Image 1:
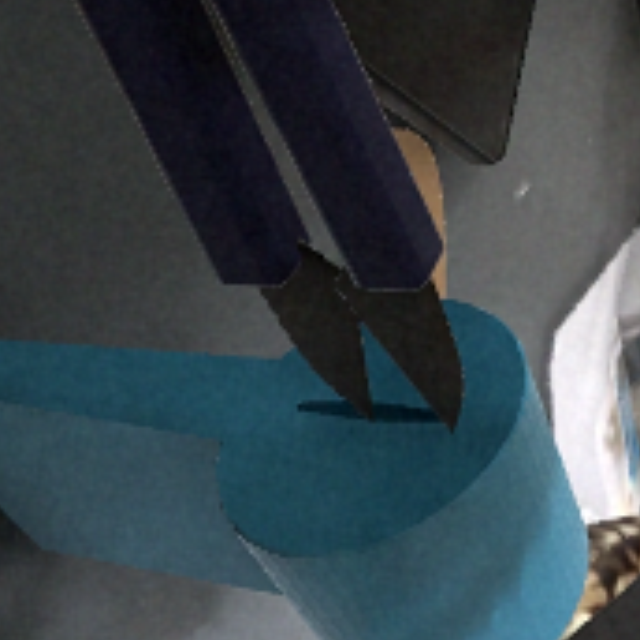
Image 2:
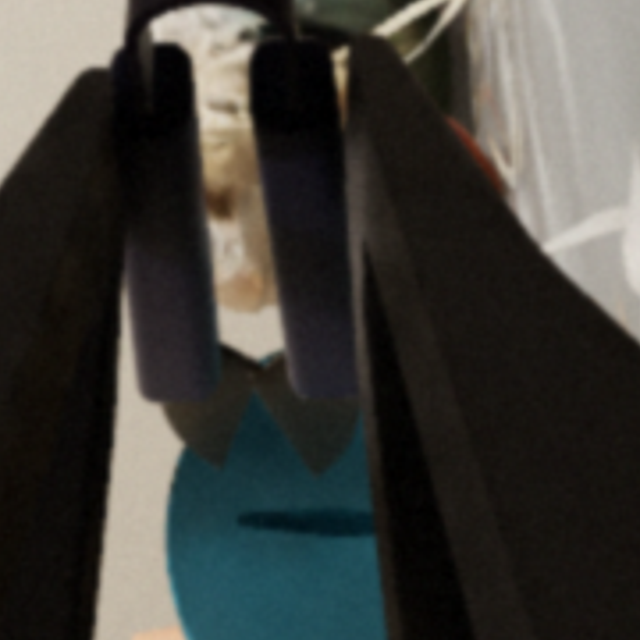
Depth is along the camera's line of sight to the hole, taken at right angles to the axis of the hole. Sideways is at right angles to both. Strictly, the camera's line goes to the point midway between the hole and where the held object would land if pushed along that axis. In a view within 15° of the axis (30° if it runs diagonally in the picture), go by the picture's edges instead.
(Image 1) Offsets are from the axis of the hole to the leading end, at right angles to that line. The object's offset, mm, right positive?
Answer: 2.9 mm
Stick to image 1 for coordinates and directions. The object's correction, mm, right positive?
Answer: -2.9 mm
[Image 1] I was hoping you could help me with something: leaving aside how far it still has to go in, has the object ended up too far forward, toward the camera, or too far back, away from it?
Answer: forward
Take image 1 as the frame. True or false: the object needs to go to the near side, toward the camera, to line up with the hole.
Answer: False
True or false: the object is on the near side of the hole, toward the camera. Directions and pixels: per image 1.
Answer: True
